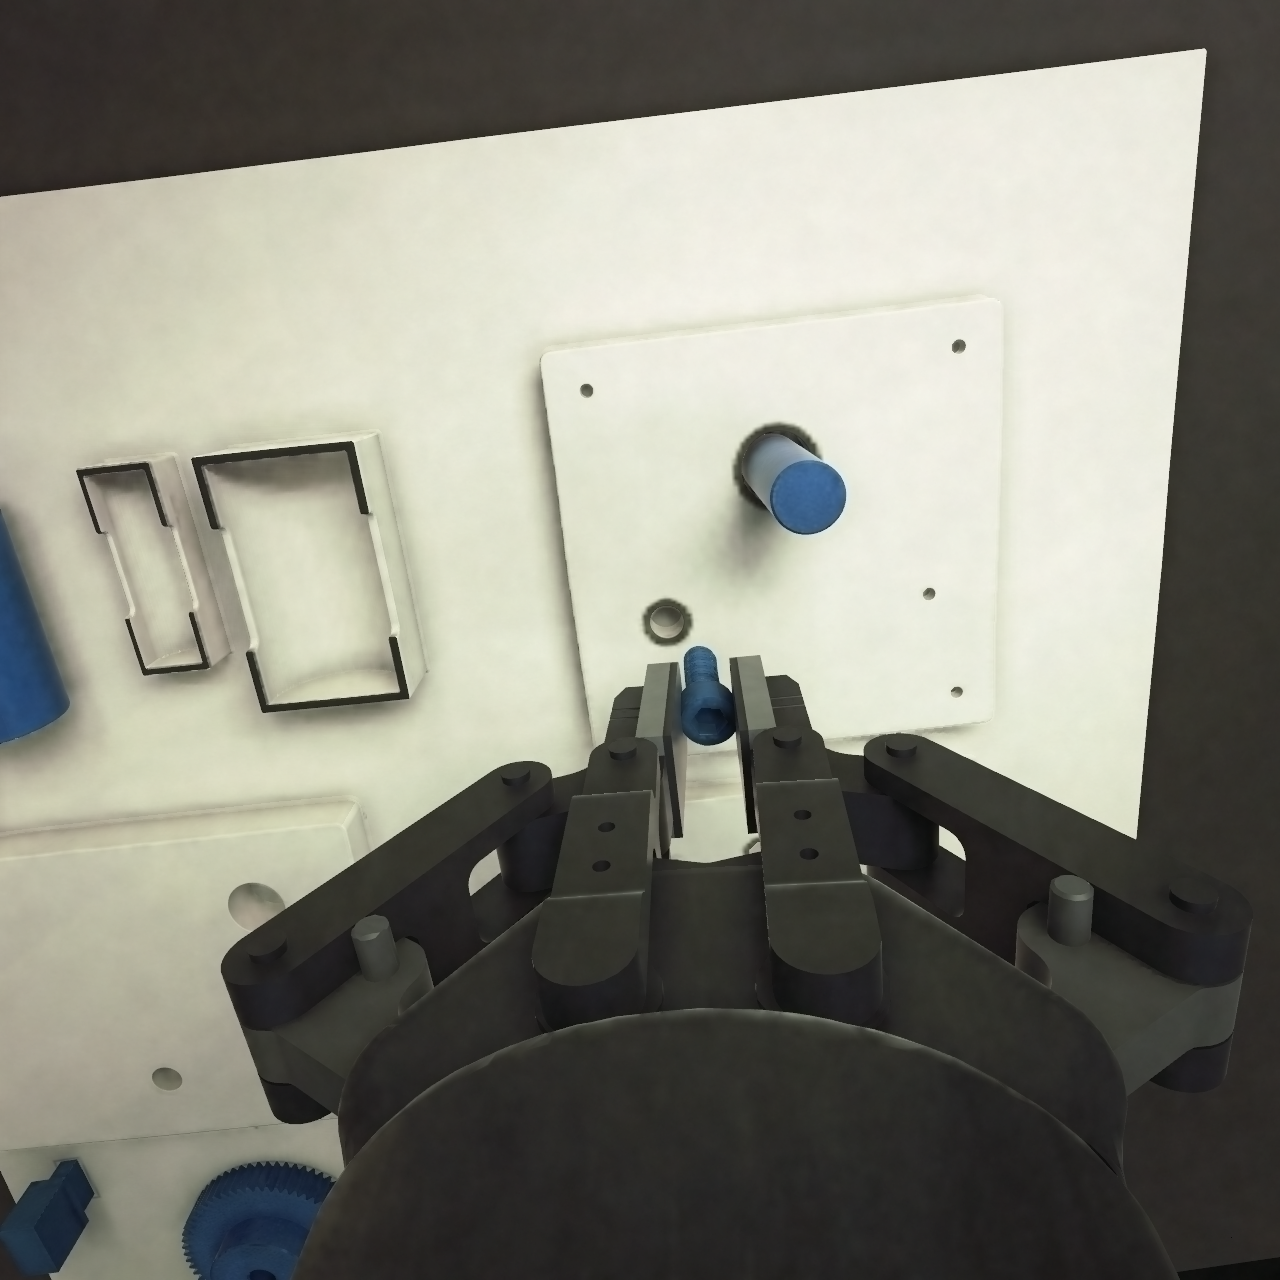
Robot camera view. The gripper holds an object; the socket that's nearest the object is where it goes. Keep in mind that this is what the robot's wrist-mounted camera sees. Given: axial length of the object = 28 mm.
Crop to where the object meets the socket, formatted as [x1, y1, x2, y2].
[600, 590, 760, 750]
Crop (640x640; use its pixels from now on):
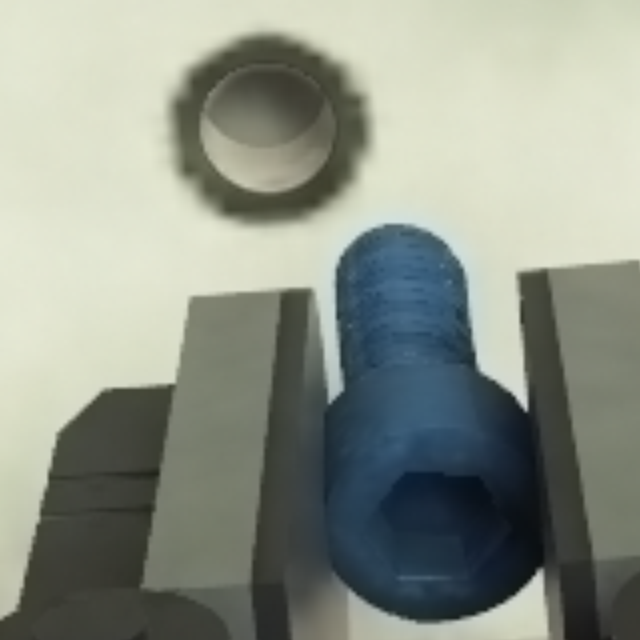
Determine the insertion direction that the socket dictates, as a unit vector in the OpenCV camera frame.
[-0.02, -0.34, 0.94]
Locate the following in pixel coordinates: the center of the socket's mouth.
(267, 131)
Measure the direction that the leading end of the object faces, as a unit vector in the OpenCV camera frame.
[-0.01, -0.45, 0.89]
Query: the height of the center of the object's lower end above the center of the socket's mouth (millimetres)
23.2 mm
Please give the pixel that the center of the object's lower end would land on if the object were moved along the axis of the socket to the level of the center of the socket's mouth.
(371, 155)
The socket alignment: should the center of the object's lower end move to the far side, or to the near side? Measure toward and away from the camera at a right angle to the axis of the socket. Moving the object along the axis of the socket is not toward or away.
near side
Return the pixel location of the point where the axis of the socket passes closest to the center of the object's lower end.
(284, 254)
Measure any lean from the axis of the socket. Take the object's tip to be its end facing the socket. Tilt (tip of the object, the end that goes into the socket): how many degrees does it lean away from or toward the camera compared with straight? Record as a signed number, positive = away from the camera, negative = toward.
-7.2°
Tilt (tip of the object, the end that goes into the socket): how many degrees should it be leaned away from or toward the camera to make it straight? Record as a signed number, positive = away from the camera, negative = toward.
7.2°
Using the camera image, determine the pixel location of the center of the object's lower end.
(399, 280)
